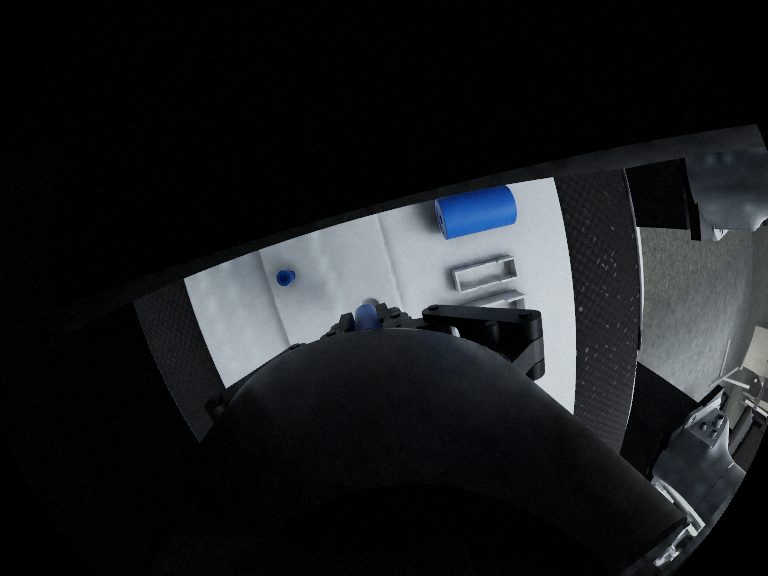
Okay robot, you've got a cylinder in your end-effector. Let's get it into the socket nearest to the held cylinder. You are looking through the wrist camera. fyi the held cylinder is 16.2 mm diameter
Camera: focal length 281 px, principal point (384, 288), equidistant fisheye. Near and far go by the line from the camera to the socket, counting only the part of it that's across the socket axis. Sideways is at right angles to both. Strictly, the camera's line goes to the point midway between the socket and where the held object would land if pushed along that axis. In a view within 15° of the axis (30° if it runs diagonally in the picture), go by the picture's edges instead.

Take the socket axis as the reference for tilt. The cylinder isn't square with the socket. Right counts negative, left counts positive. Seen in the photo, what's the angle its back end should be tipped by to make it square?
8.8°

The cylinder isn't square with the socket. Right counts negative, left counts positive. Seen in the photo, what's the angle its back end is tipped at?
-8.8°

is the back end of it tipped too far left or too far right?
right

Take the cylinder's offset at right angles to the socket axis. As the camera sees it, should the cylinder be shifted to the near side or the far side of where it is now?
the far side
